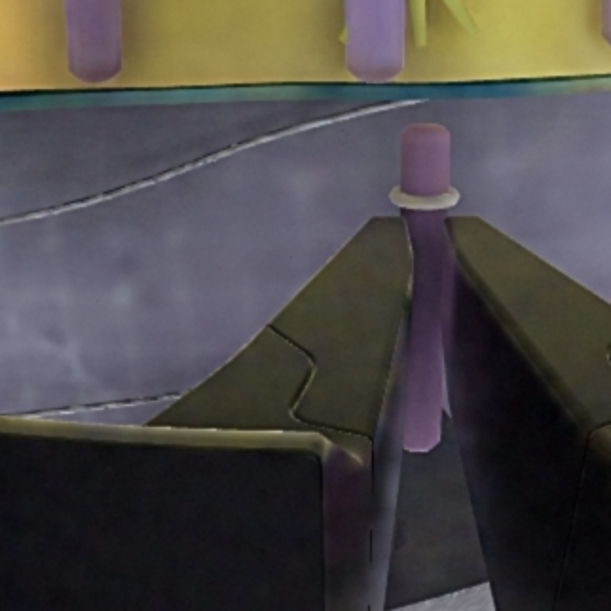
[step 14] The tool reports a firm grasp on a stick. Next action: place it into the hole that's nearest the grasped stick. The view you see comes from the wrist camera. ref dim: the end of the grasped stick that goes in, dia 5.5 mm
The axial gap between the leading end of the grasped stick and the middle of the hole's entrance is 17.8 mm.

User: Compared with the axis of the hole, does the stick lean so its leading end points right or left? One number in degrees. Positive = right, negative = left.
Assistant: 1
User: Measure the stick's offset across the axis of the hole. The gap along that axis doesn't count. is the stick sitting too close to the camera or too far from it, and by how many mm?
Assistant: too close to the camera, 3 mm
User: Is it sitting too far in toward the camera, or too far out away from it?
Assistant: Too far in toward the camera
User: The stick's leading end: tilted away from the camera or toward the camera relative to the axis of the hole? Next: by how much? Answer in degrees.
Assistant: toward, 8°
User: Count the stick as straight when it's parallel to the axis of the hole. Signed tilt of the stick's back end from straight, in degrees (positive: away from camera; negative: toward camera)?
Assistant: +8°
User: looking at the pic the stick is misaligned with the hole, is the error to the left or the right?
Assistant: to the right
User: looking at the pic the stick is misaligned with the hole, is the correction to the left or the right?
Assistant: to the left
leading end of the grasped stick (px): (417, 443)
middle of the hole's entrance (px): (379, 532)
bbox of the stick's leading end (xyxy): [395, 433, 439, 454]
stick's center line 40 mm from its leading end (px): (425, 126)
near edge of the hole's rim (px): (377, 553)
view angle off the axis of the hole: 47°
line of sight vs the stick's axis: 61°
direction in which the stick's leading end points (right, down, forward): [0.00, 0.99, 0.13]
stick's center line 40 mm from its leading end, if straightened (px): (431, 138)
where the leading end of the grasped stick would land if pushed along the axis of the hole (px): (411, 546)
